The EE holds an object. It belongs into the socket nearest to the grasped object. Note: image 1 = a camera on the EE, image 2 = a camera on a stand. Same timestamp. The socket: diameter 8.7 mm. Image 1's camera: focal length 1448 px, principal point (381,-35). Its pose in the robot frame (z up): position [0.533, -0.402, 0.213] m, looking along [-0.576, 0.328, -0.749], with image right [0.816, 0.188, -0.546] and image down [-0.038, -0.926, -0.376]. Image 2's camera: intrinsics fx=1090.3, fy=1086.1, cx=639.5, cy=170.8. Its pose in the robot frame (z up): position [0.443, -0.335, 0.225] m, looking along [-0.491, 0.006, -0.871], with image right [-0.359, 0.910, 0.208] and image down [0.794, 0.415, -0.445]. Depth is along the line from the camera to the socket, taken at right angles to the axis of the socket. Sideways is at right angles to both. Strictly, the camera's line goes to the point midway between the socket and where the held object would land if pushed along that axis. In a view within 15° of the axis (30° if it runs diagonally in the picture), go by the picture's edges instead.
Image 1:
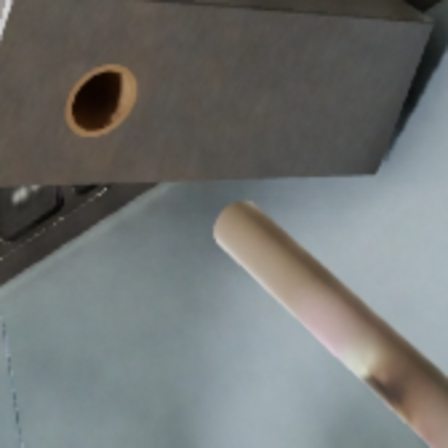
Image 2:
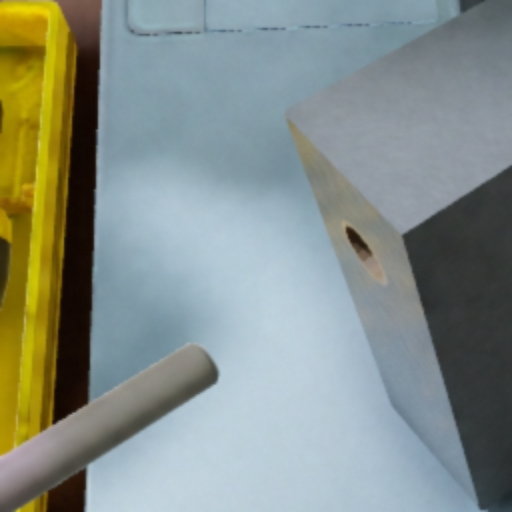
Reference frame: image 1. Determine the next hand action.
Tilt the object's rear end 5° away from the camera, pivoting on its leading end. Shift the object 8.7 mm toward the camera. Then guide it straight in.
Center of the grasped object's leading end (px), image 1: (232,219)
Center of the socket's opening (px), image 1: (101,101)
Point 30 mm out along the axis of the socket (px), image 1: (231,219)
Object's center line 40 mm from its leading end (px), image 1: (430,402)
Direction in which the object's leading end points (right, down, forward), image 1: [-0.59, -0.35, 0.72]
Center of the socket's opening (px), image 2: (364,253)
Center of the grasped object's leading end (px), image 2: (210,358)
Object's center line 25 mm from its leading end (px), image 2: (21,475)
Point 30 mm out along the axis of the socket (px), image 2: (156,385)
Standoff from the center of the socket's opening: 22.8 mm
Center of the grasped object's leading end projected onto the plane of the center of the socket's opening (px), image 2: (356,265)
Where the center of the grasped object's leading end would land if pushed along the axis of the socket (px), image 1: (136,132)
